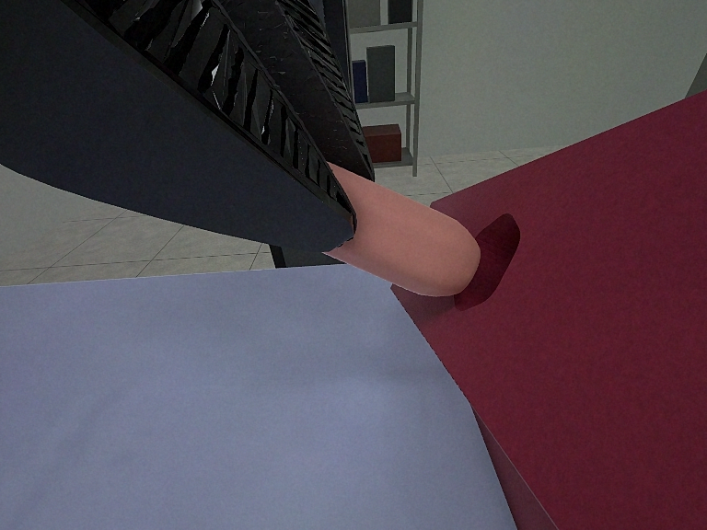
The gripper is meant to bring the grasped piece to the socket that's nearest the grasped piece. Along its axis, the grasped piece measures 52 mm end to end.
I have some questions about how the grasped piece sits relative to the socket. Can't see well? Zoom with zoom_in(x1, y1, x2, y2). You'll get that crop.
zoom_in(340, 150, 580, 390)
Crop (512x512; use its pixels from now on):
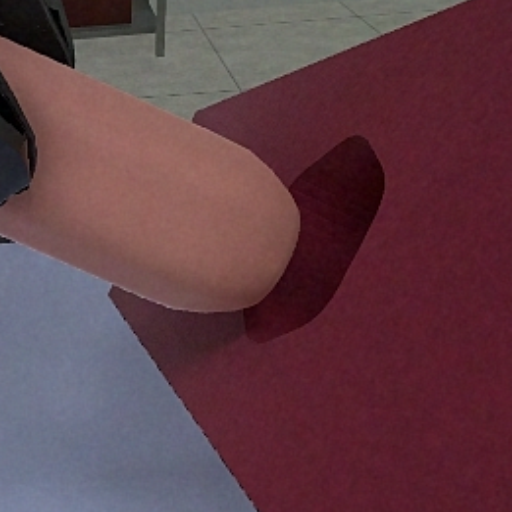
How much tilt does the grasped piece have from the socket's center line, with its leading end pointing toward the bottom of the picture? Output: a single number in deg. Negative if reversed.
-1
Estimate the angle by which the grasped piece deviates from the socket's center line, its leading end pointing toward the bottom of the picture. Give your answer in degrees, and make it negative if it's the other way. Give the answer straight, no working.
-1
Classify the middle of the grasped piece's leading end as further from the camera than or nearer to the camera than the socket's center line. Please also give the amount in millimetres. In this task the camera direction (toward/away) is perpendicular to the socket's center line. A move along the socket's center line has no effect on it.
Further, 1.9 mm
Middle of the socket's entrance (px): (302, 240)
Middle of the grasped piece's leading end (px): (269, 256)
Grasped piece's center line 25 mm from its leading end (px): (76, 171)
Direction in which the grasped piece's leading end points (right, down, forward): [0.92, 0.40, 0.04]
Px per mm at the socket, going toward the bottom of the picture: 8.9
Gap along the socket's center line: 1.8 mm
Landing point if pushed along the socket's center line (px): (282, 263)
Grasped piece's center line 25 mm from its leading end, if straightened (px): (78, 167)
